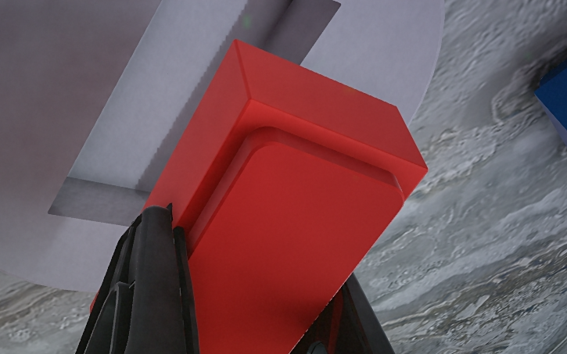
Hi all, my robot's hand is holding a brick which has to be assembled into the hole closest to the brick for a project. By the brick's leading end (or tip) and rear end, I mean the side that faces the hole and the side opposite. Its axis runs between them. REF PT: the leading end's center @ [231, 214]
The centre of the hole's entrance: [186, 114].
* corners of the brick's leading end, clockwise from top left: [234, 37], [398, 106], [228, 346], [89, 306]
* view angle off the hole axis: 44°
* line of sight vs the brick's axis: 38°
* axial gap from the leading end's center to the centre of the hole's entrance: 31.4 mm
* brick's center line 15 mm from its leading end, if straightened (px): [258, 274]
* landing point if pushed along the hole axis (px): [183, 109]
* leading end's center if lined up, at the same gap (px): [233, 219]
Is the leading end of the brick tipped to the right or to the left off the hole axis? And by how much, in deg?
9° right
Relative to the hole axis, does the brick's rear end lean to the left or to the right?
left
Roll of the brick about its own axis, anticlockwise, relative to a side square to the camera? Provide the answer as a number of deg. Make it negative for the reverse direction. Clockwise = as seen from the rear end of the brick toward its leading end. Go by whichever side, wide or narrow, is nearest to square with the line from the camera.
-35
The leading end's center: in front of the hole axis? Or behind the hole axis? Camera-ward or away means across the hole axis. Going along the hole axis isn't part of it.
in front
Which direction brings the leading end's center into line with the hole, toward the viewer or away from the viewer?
away
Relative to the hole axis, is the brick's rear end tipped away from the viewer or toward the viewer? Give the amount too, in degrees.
14° toward
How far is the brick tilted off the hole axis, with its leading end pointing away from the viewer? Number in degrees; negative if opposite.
14
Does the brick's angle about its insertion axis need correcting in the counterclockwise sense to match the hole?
No.
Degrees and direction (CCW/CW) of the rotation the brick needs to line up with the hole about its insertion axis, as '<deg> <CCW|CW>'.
2 CW
